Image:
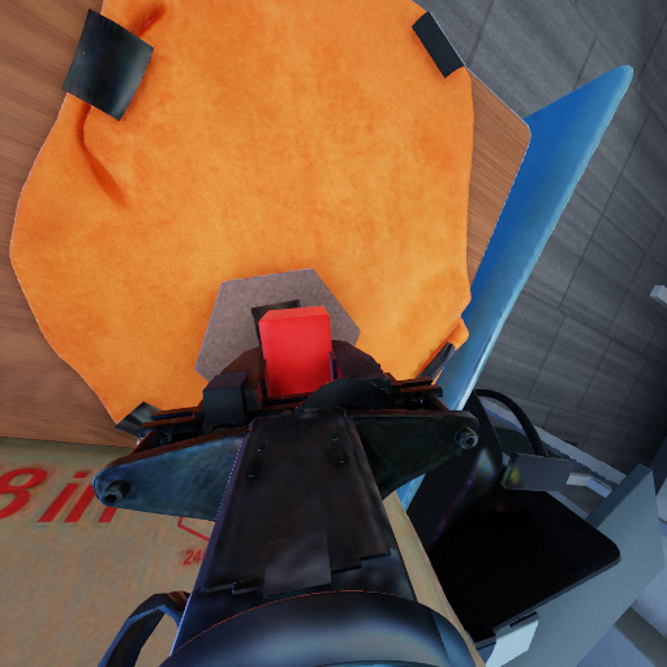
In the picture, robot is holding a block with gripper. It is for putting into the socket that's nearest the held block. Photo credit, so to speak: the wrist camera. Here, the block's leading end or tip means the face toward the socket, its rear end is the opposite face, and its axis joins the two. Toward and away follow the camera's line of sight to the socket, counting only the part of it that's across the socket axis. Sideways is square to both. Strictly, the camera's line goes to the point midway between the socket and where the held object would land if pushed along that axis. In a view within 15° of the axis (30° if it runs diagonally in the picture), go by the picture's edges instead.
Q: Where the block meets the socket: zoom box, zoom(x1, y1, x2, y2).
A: zoom(180, 250, 380, 450)
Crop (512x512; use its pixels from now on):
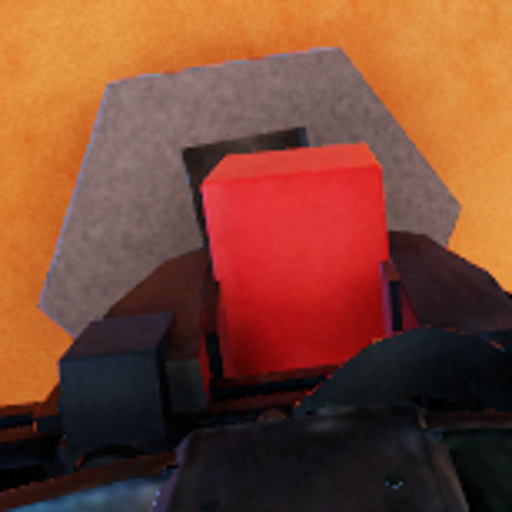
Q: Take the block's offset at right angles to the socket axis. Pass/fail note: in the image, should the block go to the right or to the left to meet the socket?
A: To the left
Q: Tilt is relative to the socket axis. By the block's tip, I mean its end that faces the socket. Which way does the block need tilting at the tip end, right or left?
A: Left
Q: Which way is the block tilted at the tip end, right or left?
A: Right
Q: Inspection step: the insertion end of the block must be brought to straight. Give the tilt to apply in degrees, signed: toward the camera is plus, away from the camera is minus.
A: 5°
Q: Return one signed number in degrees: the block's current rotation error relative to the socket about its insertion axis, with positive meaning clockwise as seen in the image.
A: 4
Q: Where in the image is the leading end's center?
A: (311, 283)
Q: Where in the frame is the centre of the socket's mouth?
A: (268, 253)
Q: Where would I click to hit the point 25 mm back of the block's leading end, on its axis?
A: (311, 331)
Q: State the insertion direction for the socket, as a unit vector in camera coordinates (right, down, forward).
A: [-0.31, -0.23, 0.92]
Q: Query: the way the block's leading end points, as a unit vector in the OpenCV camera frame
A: [-0.12, -0.23, 0.96]
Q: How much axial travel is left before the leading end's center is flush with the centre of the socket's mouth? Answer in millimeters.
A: Unclear from this far: probably 22 to 39 mm. A closer look would help.
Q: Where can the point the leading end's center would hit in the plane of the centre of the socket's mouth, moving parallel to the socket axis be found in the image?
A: (291, 249)
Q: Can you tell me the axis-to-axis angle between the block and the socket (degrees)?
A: 11°
